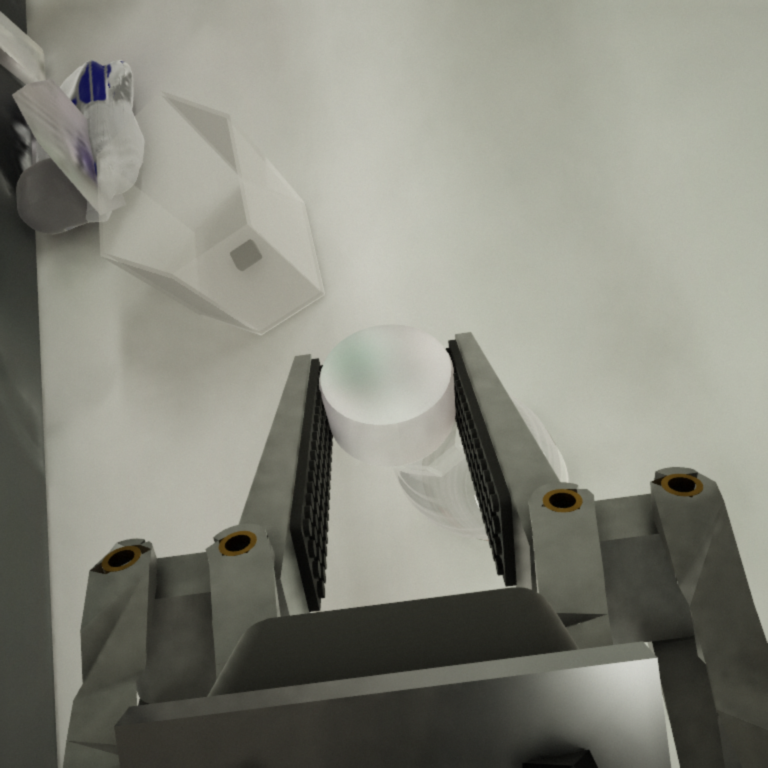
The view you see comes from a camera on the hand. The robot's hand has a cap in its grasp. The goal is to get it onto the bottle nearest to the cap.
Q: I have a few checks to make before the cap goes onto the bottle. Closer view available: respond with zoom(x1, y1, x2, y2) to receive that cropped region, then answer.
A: zoom(280, 310, 530, 560)
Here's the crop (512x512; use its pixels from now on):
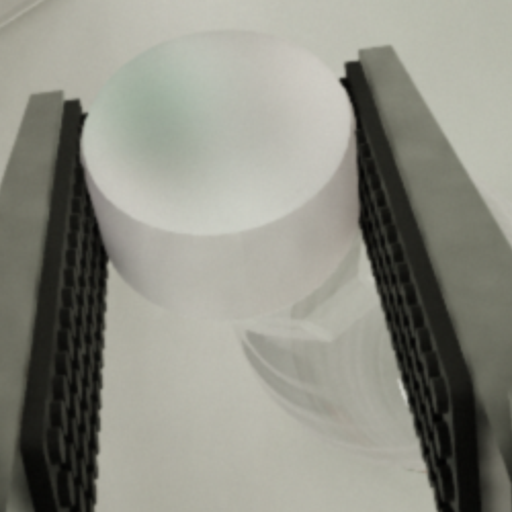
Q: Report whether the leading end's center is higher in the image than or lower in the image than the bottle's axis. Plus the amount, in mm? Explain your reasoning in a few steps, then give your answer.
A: Leading end at [230, 219], bottle at [277, 232]
Gap along the axis ≈ 12.0 mm
Pushed straight on, it lands at [255, 235]
Its miss has a component of 1.1 px toward the bottom of the picture
Scale that way ≈ 7.22 px/mm
Offset = 1.1 / 7.22 = 0.2 mm
Final answer: 0.2 mm lower
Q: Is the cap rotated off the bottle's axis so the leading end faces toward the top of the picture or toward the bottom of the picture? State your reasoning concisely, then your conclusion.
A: Leading end at [230, 219]
10 mm back along its center line: [223, 170]
If it were straight, that would be at [207, 204]
The difference has a component of 34.7 px toward the top of the picture
At about 7.93 px/mm, that's 34.7 / 7.93 = 4.4 mm
Its tail end leans asin(4.4 / 10) = 26° that way, so its leading end points toward the bottom of the picture
Final answer: down
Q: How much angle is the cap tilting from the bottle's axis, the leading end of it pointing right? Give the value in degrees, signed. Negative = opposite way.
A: -9
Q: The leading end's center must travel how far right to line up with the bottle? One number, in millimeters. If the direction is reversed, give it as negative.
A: 3.2
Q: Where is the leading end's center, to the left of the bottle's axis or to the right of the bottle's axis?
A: left
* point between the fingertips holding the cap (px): [221, 151]
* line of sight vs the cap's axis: 38°
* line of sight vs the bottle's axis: 18°
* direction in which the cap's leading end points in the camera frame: [0.10, 0.64, 0.76]
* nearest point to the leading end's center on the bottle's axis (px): [254, 216]
